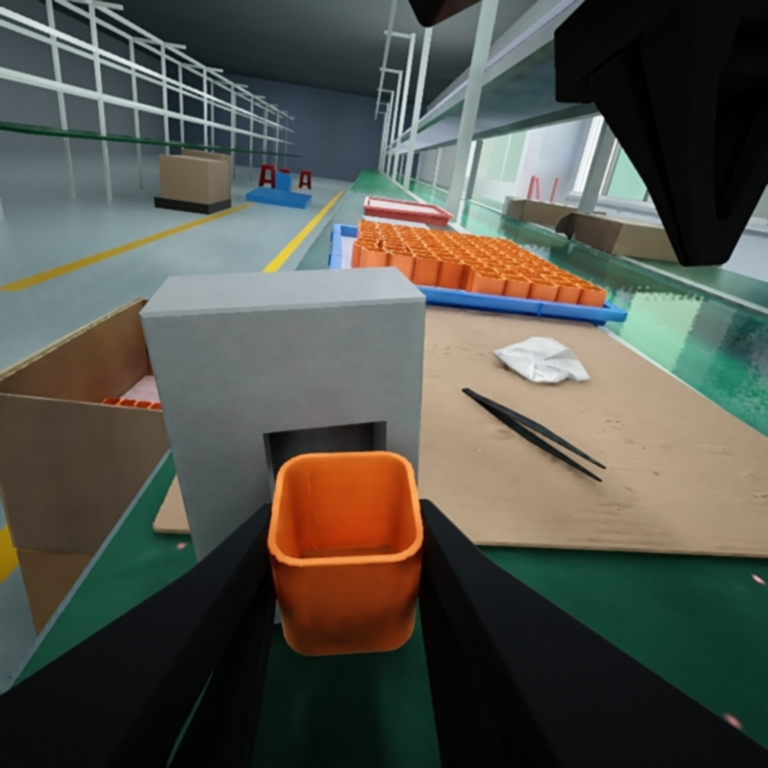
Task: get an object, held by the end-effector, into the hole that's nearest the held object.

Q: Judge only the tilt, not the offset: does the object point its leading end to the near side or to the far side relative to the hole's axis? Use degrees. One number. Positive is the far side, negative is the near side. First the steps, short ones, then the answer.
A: Leading end at (347, 501)
30 mm back along its center line: (348, 605)
If it were straight, that would be at (366, 593)
The difference has a component of 9.5 px to the far side
At about 3.22 px/mm, that's 9.5 / 3.22 = 3.0 mm
Its tail end leans asin(3.0 / 30) = 6° that way, so its leading end points to the near side
So: -6
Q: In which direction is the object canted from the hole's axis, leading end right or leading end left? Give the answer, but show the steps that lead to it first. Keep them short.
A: Leading end at (347, 501)
30 mm back along its center line: (348, 605)
If it were straight, that would be at (366, 593)
The difference has a component of 19.8 px left
At about 4.75 px/mm, that's 19.8 / 4.75 = 4.2 mm
Its tail end leans asin(4.2 / 30) = 8° that way, so its leading end points right
So: Right
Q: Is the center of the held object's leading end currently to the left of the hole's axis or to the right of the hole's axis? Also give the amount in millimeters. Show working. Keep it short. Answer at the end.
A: Leading end at (347, 501), hole at (329, 481)
Gap along the axis ≈ 9.5 mm
Pushed straight in, it lands at (342, 479)
Its miss has a component of 13.7 px right
Scale that way ≈ 3.56 px/mm
Offset = 13.7 / 3.56 = 3.8 mm
So: 3.8 mm right
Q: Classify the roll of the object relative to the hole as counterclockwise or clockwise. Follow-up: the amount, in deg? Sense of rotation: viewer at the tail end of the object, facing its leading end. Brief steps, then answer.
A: Across its leading end, its midline runs from (298, 503) to (395, 499)
Matched to the hole, that would run from (298, 503) to (395, 499)
So it's rolled about 0°
So: 0°
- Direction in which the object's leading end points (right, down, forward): [-0.07, -0.54, 0.84]
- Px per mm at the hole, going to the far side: 2.8
